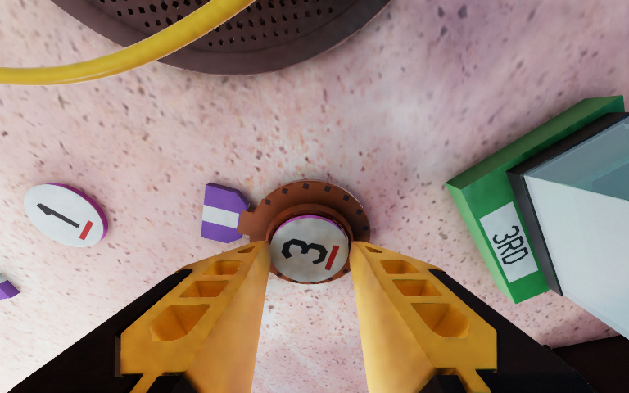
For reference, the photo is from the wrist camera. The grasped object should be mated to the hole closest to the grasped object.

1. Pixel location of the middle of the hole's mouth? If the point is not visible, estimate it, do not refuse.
(309, 247)
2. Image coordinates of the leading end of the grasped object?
(309, 248)
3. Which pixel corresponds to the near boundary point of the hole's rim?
(310, 212)
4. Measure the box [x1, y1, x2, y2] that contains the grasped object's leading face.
[271, 215, 347, 277]
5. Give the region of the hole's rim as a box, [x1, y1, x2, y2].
[271, 213, 347, 276]
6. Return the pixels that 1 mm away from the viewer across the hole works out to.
1.5
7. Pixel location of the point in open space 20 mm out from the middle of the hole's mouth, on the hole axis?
(309, 274)
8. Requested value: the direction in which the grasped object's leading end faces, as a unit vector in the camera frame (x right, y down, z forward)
[-0.02, -0.37, 0.93]
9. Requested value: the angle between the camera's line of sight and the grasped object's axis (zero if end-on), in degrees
38
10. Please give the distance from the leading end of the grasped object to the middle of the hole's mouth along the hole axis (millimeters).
4.9
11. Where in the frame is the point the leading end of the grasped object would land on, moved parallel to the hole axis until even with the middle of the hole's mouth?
(309, 243)
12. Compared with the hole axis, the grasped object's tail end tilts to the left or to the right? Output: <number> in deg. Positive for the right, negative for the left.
1
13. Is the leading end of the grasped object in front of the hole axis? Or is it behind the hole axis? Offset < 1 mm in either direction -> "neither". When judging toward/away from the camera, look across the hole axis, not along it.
in front
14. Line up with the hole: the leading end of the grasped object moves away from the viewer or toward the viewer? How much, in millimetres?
2.8 mm away
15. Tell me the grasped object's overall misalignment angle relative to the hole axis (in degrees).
1
